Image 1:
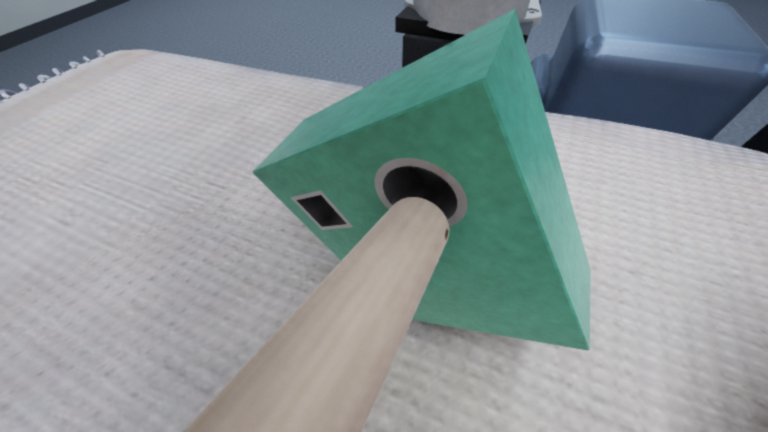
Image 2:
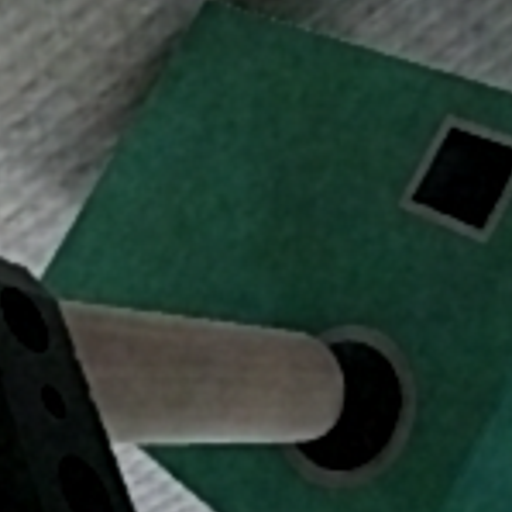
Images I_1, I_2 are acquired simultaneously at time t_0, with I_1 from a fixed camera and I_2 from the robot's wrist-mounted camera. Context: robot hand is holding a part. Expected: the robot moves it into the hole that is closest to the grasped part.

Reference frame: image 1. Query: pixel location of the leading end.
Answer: [419, 223]

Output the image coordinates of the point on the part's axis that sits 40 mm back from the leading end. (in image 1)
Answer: [343, 337]

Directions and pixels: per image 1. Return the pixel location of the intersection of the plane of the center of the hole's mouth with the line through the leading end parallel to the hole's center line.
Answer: [427, 204]

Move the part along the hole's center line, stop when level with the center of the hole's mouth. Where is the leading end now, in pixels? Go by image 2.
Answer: [324, 401]

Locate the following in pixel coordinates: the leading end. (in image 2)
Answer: [299, 385]

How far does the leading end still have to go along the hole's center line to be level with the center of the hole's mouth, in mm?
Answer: 7.3 mm

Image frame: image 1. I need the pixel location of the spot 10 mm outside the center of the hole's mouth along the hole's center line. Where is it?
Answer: [405, 223]

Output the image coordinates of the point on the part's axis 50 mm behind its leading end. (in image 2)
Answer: [155, 377]

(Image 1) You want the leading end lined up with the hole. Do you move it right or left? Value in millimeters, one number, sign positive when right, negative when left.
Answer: -3.2

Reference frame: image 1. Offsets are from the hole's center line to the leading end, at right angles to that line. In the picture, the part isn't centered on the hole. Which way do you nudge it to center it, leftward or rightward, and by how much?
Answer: Leftward, 3.2 mm

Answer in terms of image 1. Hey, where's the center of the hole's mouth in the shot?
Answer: [418, 196]

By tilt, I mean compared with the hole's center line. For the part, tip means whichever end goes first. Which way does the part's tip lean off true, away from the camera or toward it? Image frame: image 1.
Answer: Away

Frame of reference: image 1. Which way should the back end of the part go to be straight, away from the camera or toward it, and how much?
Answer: Away from the camera, 22 degrees.

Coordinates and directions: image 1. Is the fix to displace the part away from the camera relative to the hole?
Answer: No

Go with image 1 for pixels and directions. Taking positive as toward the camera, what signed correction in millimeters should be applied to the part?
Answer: +1.3 mm

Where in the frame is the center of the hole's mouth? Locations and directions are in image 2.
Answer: [342, 403]

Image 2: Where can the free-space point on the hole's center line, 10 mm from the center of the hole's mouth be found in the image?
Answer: [307, 380]
